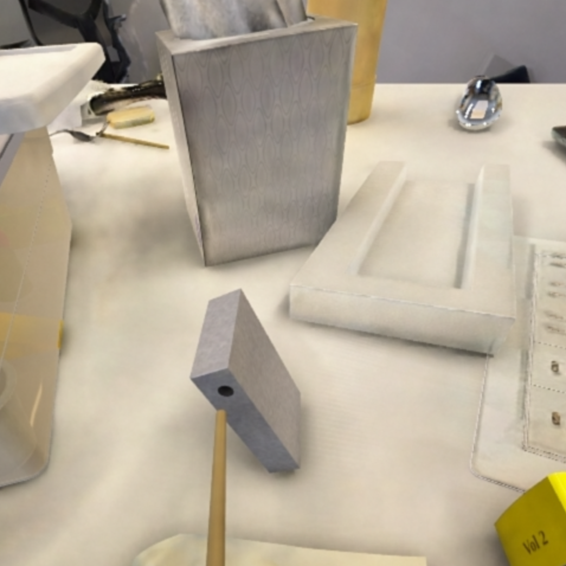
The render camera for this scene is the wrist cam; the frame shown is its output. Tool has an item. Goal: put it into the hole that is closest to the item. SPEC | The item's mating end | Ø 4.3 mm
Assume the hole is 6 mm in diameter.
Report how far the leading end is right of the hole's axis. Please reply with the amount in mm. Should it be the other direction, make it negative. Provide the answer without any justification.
0
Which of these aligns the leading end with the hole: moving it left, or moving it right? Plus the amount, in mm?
0 mm
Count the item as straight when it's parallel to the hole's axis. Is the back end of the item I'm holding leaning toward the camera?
Yes.
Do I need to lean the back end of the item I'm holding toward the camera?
No.
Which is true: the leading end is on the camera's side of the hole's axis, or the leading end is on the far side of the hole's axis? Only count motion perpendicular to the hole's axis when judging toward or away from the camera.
Far side
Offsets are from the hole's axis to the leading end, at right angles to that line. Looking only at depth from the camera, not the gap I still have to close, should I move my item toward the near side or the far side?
Toward the near side.
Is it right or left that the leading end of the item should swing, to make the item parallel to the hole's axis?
Right
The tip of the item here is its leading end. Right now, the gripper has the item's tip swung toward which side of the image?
Left
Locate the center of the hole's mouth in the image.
(225, 391)
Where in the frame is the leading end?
(221, 413)
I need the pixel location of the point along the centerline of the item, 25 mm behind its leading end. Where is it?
(219, 468)
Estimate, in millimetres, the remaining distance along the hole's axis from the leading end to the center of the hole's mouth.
8 mm
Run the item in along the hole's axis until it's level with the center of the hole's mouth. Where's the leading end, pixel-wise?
(223, 396)
